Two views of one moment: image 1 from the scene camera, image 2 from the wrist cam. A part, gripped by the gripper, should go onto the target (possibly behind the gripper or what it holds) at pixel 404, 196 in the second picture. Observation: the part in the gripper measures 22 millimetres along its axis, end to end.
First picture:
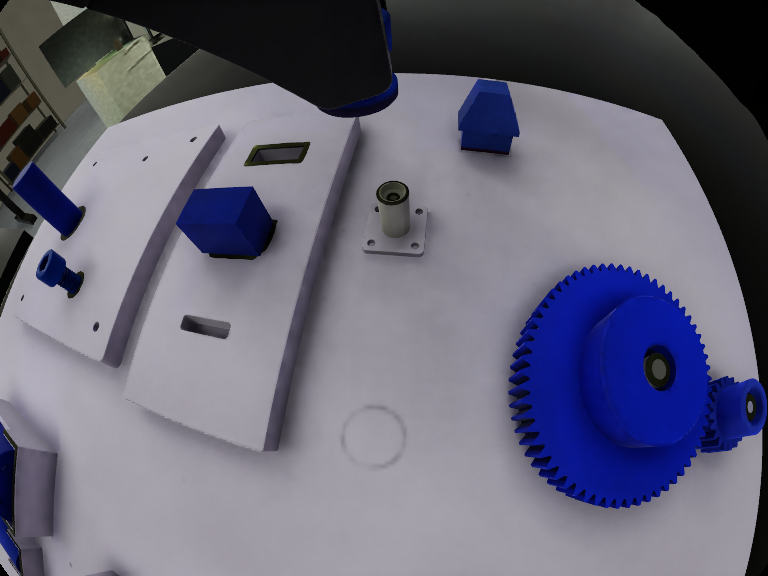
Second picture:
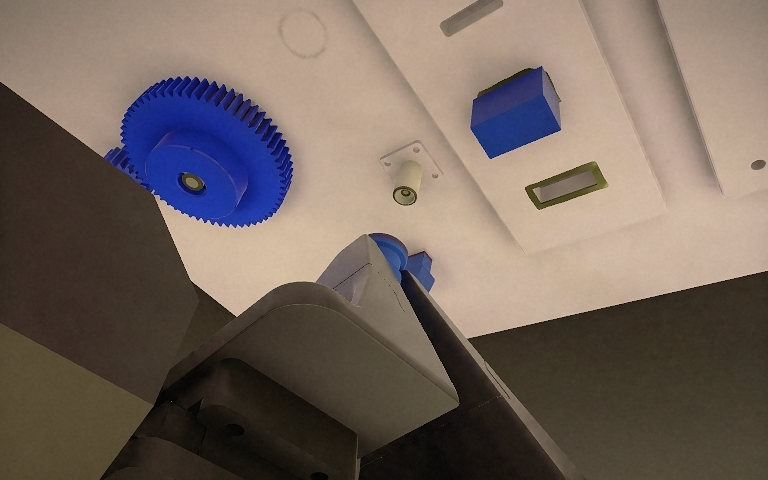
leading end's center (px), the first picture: (356, 96)
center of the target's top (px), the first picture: (392, 191)
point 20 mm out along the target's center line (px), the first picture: (385, 127)
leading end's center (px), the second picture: (383, 249)
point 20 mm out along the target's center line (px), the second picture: (394, 238)
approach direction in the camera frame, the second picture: [0.18, -0.71, 0.69]
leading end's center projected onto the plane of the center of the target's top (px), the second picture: (401, 179)
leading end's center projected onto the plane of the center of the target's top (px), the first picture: (376, 211)

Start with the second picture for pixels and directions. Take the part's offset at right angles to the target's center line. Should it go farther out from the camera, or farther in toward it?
Farther out from the camera, 7.0 mm.

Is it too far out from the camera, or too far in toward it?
Too far in toward the camera, 7.0 mm.
